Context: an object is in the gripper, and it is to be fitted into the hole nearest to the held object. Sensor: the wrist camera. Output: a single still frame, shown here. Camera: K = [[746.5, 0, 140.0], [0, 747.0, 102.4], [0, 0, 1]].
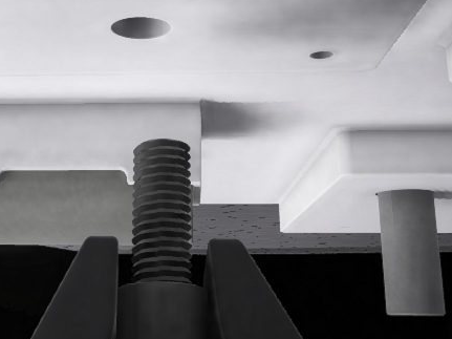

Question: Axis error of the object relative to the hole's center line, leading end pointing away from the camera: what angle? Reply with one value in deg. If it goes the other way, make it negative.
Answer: 10
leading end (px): (161, 148)
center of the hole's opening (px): (141, 29)
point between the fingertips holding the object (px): (151, 261)
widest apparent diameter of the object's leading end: 57 px
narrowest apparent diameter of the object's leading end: 21 px
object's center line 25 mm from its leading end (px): (161, 328)
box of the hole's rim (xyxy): [111, 18, 170, 39]
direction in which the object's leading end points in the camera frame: [0.01, -0.91, 0.42]
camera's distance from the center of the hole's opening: 11.3 cm
